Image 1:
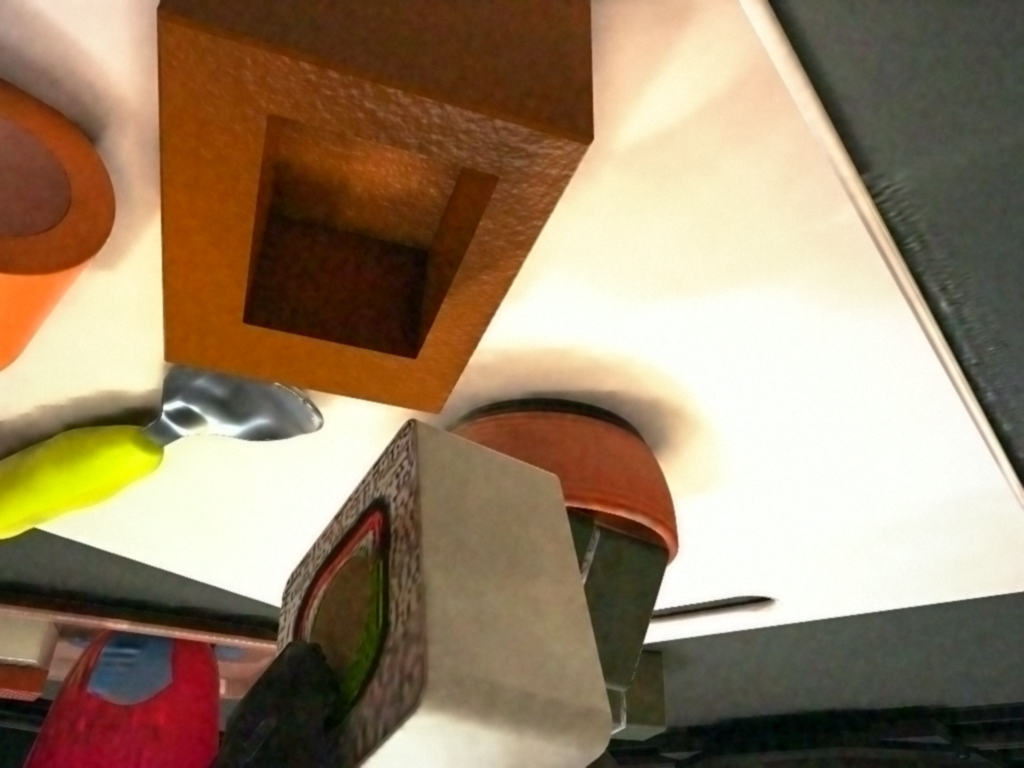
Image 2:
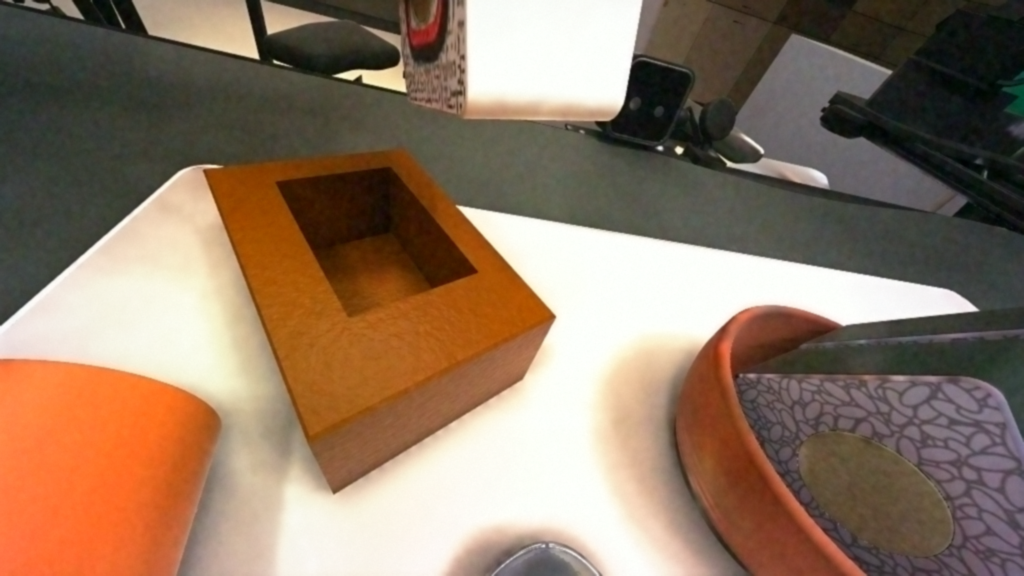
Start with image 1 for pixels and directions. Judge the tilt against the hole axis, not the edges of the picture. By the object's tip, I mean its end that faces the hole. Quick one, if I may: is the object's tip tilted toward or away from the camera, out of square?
Away
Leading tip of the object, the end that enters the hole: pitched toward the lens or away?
Away
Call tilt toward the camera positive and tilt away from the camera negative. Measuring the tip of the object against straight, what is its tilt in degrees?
-20°
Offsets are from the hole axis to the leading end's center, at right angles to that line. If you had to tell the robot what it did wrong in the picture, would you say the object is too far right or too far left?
I'd say it's too far right.
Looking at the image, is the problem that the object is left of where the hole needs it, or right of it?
It's right of it.
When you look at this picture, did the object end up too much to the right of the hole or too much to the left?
right
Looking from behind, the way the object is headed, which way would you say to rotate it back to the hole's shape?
Counterclockwise.
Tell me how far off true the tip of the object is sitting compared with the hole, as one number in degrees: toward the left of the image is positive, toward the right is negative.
5°
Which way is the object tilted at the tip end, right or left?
Left
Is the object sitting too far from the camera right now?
Yes
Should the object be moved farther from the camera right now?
No
